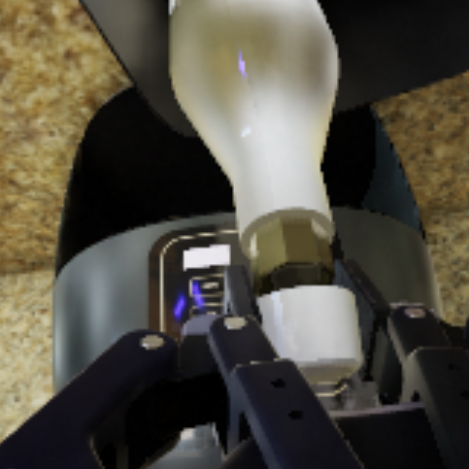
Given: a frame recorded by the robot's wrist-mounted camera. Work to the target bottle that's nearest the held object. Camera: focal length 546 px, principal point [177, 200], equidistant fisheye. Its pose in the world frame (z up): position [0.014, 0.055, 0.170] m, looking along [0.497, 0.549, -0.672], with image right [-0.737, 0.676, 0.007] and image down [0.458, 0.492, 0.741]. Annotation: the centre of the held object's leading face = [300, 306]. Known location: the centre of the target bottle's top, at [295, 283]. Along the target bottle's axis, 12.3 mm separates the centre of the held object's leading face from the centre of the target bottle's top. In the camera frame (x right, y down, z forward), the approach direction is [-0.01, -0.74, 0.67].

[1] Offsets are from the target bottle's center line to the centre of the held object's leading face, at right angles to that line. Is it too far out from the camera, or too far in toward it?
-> Too far in toward the camera, 7 mm.
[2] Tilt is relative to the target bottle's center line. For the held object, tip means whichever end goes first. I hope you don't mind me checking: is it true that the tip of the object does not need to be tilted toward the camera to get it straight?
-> Yes
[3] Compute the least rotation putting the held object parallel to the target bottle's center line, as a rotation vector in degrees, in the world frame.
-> [9, -7, 0]
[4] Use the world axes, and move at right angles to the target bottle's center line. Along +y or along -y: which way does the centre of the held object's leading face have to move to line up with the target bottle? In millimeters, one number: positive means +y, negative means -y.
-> 6
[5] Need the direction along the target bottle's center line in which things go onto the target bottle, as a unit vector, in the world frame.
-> [0.00, 0.00, -1.00]
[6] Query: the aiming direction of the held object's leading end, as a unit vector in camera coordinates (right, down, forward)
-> [-0.03, -0.86, 0.51]
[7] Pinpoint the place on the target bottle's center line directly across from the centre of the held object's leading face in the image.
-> [300, 319]
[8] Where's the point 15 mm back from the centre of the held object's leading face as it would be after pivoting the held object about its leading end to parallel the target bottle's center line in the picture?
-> [307, 354]
